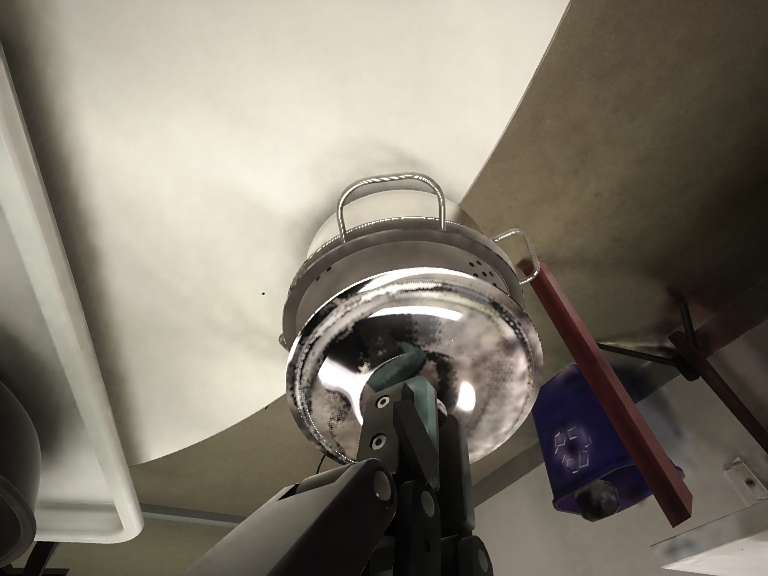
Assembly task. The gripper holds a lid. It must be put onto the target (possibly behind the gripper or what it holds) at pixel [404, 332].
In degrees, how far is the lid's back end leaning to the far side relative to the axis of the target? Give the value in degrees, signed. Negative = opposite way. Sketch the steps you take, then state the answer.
If it were straight, the lid would be seen about 54° from end-on
It's seen about 40° from end-on
Its back end leans 54 - 40 = 14° to the near side, so its leading end points to the far side
=> -14
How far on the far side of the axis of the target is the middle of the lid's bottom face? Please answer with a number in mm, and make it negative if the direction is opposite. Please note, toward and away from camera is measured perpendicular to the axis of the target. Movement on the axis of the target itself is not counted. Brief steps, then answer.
Leading end at (415, 385), target at (404, 332)
Gap along the axis ≈ 23.6 mm
Pushed straight on, it lands at (408, 339)
Its miss has a component of 7.6 px to the far side
Scale that way ≈ 1.62 px/mm
Offset = 7.6 / 1.62 = 4.7 mm
=> 4.7
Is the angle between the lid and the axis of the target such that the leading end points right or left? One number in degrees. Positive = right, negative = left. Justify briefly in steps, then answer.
Leading end at (415, 385)
10 mm back along its center line: (419, 403)
If it were straight, that would be at (419, 408)
The difference has a component of 1.1 px right
At about 2.79 px/mm, that's 1.1 / 2.79 = 0.4 mm
Its back end leans asin(0.4 / 10) = 2° that way, so its leading end points left
=> -2
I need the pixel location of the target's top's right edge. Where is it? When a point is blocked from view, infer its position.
(525, 315)
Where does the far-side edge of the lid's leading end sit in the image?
(429, 473)
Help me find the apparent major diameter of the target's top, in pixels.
245
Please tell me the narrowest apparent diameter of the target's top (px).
171
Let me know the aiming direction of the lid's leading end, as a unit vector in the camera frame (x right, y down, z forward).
[-0.06, -0.42, 0.91]
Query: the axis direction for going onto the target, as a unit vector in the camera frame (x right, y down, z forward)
[-0.06, -0.64, 0.77]
